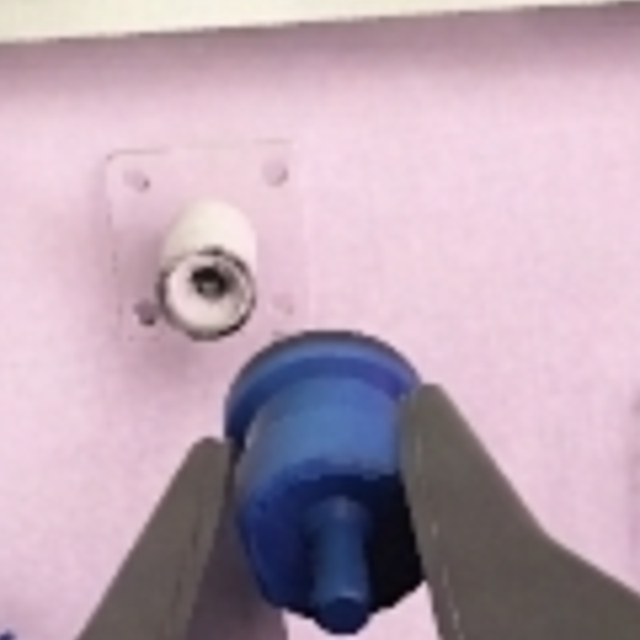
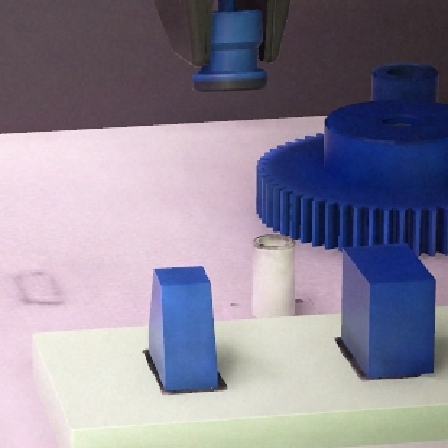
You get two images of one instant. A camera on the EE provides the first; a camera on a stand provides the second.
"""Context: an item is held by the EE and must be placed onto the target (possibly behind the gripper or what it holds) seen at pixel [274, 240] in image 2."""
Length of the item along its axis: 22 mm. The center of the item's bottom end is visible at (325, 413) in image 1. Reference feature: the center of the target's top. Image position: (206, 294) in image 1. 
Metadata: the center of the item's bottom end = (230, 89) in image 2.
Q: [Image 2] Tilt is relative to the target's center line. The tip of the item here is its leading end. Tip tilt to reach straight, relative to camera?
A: 13° away from the camera.
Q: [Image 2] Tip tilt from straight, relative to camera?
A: 13° toward the camera.
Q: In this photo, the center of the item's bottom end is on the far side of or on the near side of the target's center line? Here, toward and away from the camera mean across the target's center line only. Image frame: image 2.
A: Near side
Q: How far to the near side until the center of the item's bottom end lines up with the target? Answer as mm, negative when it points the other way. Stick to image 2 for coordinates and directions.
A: -2
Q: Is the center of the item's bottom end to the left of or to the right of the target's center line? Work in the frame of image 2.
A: Left
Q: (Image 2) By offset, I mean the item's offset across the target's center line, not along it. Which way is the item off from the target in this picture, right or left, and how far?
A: Left, 9 mm
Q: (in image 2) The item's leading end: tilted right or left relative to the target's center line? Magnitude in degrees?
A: Right, 3 deg
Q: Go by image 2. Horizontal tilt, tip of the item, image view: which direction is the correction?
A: Left
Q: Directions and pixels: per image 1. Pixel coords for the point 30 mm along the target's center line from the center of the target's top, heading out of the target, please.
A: (199, 424)
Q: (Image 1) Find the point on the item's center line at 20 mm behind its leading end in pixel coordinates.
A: (341, 595)
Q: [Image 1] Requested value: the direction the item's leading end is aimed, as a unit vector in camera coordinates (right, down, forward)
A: [-0.02, -0.58, 0.81]
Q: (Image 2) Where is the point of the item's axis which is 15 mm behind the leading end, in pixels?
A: (227, 10)
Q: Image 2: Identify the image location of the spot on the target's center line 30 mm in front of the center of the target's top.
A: (275, 91)
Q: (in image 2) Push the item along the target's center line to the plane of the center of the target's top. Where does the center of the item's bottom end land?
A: (230, 244)
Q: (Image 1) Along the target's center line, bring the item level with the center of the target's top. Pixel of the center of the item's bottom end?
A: (311, 280)
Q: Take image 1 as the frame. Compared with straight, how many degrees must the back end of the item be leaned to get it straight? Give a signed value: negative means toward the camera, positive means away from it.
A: -13°
